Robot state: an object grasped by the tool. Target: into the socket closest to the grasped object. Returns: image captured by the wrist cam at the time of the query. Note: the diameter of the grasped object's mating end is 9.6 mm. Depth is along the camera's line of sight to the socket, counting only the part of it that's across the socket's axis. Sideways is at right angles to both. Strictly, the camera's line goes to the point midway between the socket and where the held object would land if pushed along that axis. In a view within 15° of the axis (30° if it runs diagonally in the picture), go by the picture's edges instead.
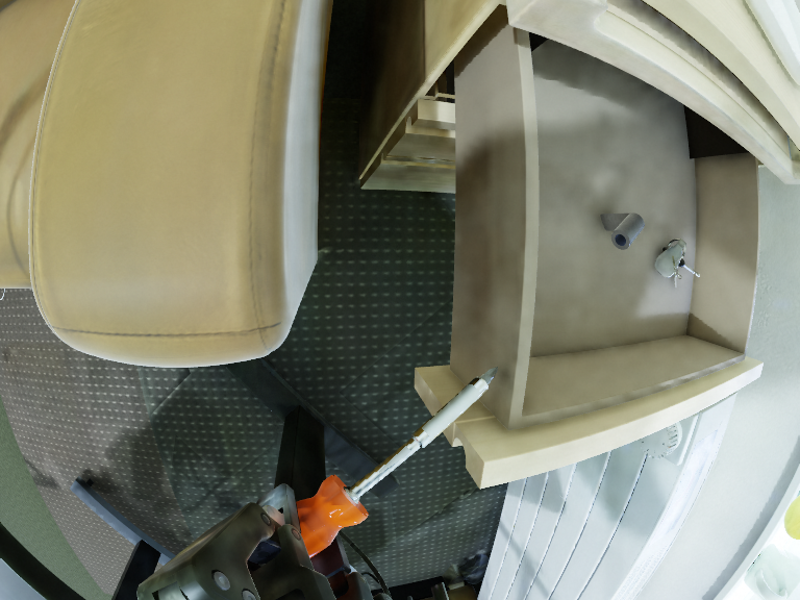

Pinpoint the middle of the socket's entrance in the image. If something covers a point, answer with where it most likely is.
(620, 240)
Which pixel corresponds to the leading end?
(497, 367)
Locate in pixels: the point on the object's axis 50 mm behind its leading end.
(431, 428)
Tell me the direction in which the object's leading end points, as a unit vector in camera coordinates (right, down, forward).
[0.76, -0.57, 0.31]
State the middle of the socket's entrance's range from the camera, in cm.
29.0 cm
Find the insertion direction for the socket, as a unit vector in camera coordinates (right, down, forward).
[0.77, -0.55, 0.31]
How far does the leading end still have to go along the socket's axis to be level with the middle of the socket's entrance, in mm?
150 mm
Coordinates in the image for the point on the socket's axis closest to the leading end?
(499, 366)
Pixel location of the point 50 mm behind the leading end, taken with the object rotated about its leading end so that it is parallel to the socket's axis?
(430, 426)
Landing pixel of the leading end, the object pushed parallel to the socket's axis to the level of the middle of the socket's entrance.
(619, 241)
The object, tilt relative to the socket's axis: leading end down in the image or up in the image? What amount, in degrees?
up, 1°
